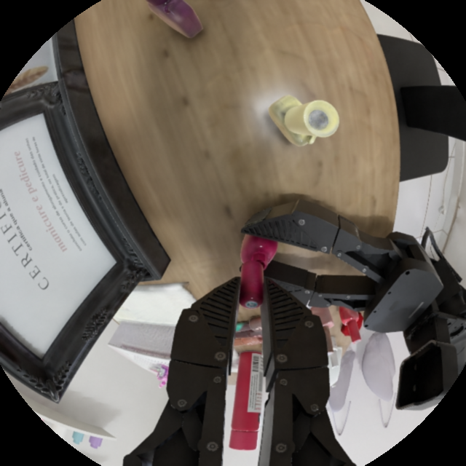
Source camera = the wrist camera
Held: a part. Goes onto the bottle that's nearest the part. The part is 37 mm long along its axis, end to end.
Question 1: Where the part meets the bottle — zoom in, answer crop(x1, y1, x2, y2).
crop(200, 230, 300, 330)
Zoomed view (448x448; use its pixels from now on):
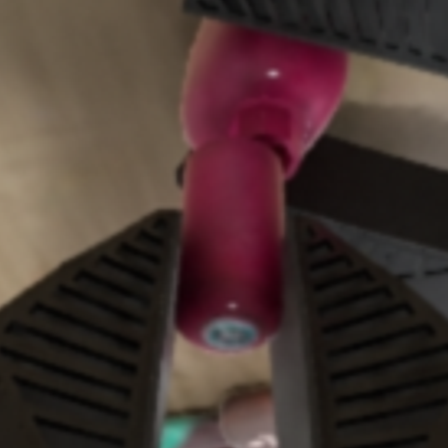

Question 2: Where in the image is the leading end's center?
[233, 169]

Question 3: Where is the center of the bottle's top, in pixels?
[264, 160]

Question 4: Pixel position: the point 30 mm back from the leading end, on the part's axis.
[228, 301]

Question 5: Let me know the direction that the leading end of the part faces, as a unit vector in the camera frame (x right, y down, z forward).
[0.10, -0.56, 0.82]

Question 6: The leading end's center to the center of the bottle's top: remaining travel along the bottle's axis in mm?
1.6 mm

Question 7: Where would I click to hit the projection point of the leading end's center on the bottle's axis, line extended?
[264, 167]

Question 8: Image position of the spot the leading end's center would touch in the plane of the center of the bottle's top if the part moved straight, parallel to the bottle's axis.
[233, 163]

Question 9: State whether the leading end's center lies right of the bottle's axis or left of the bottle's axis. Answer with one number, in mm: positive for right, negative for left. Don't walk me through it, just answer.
-5.8

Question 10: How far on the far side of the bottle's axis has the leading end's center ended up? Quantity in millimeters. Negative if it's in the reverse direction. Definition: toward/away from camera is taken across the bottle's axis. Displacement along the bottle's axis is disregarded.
0.8

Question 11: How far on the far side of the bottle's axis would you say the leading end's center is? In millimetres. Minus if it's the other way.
0.8

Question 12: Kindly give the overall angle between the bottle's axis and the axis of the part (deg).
1 deg
